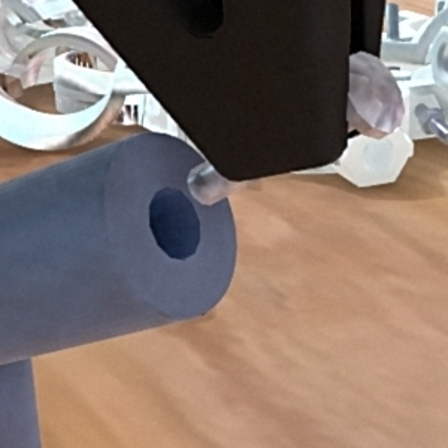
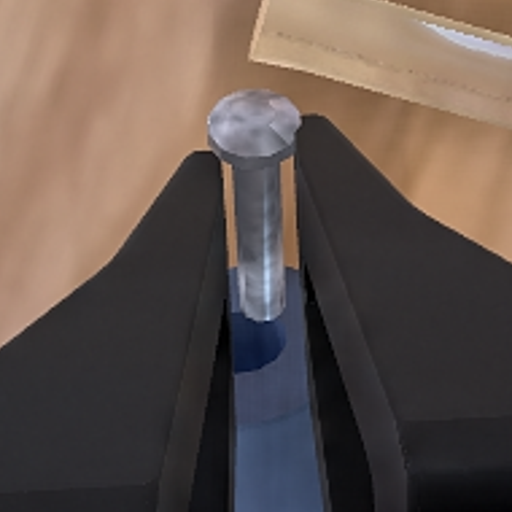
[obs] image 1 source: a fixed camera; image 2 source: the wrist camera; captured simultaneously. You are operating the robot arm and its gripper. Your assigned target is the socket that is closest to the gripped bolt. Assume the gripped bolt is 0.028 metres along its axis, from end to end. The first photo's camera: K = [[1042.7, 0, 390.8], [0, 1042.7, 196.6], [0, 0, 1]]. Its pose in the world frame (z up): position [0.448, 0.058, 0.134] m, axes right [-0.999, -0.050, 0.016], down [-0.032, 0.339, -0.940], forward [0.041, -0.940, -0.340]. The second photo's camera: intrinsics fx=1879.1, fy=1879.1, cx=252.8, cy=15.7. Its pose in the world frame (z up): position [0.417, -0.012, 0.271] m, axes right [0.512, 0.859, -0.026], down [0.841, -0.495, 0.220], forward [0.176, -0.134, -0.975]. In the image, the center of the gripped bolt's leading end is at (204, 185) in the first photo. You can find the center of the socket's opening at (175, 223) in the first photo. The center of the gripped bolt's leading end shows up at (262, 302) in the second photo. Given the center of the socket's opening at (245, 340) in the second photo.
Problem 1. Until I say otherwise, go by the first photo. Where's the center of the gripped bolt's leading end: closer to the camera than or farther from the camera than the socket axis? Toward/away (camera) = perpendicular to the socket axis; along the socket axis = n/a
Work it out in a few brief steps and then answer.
The first photo: leading end at (204, 185), socket at (175, 223)
The second photo: leading end at (262, 302), socket at (245, 340)
Let g be the gap along the axis, d the offset away from the first photo's camera, and s the offset downward in the first photo
s ≈ -3.1 mm
In the first photo it looks 4.2 mm out along the axis: 0.76 g + 0.65 d + 0.01 s = 4.2
In the second photo it looks 2.6 mm across the axis (right is positive): -0.97 d + 0.26 s = 2.6
Solving: g = 8.6 mm, d = -3.5 mm
Answer: Closer
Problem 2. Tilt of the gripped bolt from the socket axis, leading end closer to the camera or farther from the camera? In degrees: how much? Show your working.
If it were straight, the gripped bolt would be seen about 52° from end-on
It's seen about 44° from end-on
Its tail end leans 52 - 44 = 8° closer to the camera, so its leading end points farther from the camera
Answer: Farther, 8°
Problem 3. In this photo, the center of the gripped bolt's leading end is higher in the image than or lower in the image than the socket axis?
Higher
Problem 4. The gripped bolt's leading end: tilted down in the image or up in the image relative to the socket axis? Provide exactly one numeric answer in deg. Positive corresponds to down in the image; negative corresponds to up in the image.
7
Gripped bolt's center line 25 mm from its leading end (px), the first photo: (363, 99)
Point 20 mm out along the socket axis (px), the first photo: (312, 182)
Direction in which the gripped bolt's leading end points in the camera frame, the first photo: [-0.73, 0.33, 0.60]
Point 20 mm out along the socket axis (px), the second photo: (209, 198)
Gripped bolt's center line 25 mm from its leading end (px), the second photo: (254, 133)
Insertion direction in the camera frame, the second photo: [0.17, 0.80, 0.58]
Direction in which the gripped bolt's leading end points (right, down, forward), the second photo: [0.03, 0.71, 0.70]
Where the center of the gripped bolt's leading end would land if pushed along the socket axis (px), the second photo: (276, 361)
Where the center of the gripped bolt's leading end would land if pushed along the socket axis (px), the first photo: (147, 203)
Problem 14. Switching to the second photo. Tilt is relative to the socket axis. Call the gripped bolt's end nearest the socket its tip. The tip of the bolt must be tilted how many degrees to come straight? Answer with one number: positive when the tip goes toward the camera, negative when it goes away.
+9°
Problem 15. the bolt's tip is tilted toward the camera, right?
no
